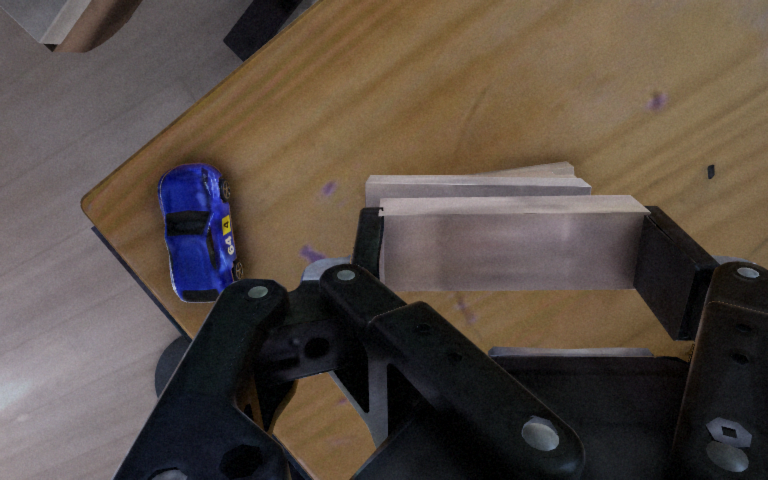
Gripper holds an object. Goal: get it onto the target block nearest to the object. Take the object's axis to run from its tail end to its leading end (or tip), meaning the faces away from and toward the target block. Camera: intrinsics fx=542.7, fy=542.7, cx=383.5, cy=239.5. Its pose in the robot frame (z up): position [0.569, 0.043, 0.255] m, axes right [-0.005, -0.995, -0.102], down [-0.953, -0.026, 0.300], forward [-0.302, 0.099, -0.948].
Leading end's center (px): [501, 233]
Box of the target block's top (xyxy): [363, 181, 592, 257]
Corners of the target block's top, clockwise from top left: [363, 181], [592, 185], [584, 257], [364, 251]
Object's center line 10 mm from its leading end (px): [507, 246]
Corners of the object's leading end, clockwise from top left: [379, 198], [630, 194], [618, 267], [381, 270]
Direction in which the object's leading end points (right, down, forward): [0.02, -0.40, 0.92]
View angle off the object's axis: 25°
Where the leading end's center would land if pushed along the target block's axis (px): [496, 219]

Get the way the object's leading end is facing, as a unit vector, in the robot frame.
[0.11, 0.08, -0.99]

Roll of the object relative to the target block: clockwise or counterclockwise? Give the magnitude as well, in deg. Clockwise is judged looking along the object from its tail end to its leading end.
Counterclockwise, 1°

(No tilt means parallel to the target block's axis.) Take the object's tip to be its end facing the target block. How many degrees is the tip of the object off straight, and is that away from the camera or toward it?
7°, toward the camera

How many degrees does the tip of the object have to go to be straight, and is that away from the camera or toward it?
7°, away from the camera

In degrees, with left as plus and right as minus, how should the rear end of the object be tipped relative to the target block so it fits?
+2°

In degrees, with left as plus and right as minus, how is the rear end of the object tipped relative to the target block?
-2°

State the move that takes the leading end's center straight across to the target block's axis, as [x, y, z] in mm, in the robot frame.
[-0.4, 7.4, 0.0]

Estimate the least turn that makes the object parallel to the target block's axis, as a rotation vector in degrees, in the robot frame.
[-4, 6, 0]
